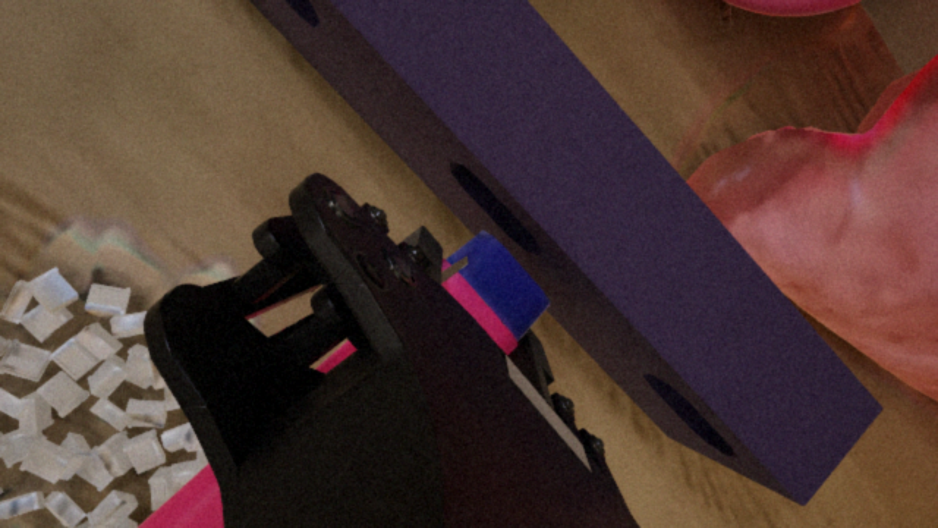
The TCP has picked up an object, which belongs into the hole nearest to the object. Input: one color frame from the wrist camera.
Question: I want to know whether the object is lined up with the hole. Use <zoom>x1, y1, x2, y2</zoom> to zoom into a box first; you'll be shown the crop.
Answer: <zoom>410, 120, 740, 450</zoom>
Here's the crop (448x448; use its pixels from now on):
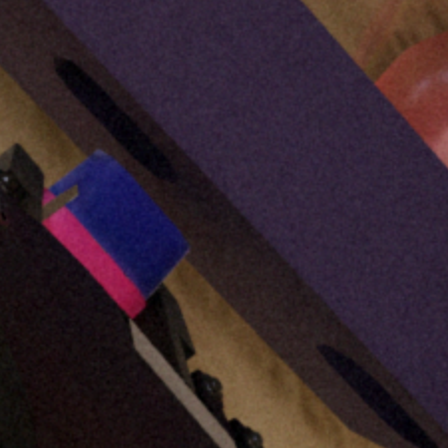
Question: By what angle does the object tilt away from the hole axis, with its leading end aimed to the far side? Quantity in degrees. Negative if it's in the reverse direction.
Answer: 0
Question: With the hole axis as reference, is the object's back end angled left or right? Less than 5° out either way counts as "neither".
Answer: neither
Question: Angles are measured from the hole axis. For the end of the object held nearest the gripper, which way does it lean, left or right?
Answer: left
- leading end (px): [143, 201]
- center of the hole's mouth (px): [114, 121]
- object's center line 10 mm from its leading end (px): [100, 242]
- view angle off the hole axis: 76°
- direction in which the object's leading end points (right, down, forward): [0.72, -0.68, 0.15]
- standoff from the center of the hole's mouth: 6.3 mm
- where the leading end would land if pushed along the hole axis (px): [169, 174]
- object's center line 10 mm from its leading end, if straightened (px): [102, 243]
